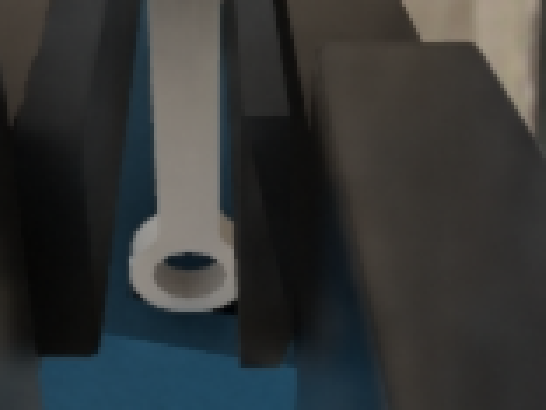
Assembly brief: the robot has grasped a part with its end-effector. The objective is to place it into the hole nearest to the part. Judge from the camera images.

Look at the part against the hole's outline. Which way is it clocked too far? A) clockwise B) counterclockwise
B

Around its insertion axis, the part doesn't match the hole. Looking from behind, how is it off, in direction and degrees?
Counter-clockwise by 9.4°

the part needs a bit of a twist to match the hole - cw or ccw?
cw

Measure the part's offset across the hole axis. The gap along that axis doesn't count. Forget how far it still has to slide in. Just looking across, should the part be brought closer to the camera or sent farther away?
farther away
